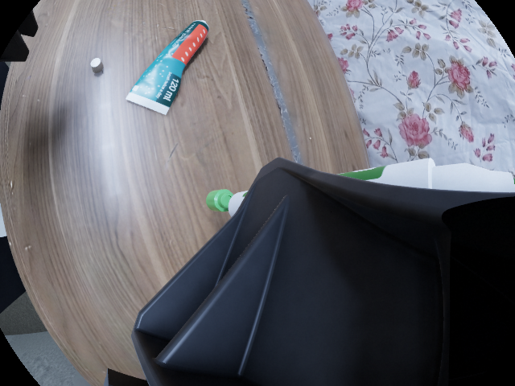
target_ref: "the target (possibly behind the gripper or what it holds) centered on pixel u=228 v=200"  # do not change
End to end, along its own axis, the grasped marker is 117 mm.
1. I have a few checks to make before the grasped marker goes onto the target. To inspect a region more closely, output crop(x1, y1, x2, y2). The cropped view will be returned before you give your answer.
crop(190, 160, 290, 260)
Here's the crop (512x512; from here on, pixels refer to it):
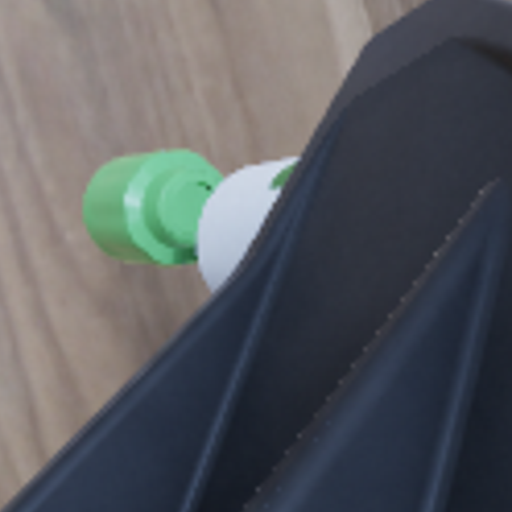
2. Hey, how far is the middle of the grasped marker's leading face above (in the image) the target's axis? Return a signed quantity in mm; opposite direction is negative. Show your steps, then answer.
Leading end at (267,243), target at (195,207)
Gap along the axis ≈ 30.6 mm
Pushed straight on, it lands at (170,239)
Its miss has a component of 32.1 px down in the image
Scale that way ≈ 7.35 px/mm
Offset = 32.1 / 7.35 = 4.4 mm
Answer: -4.4
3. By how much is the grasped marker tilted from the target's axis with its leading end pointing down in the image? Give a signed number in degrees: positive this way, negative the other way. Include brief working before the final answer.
Leading end at (267,243)
10 mm back along its center line: (312,242)
If it were straight, that would be at (311,245)
The difference has a component of 2.9 px up in the image
At about 10.01 px/mm, that's 2.9 / 10.01 = 0.3 mm
Its tail end leans asin(0.3 / 10) = 2° that way, so its leading end points down in the image
Answer: 2
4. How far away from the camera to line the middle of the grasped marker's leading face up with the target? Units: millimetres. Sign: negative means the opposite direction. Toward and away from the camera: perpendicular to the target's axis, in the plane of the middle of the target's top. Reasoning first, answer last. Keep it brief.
Leading end at (267,243), target at (195,207)
Gap along the axis ≈ 30.6 mm
Pushed straight on, it lands at (170,239)
Its miss has a component of 25.9 px closer to the camera
Scale that way ≈ 6.84 px/mm
Offset = 25.9 / 6.84 = 3.8 mm
Answer: 3.8
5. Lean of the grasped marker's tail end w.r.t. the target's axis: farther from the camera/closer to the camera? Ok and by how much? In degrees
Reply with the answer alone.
1° farther
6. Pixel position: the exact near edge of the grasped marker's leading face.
(194,244)
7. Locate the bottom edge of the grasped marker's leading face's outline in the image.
(269,322)
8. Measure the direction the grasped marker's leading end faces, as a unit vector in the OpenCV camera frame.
[-0.51, 0.07, 0.85]
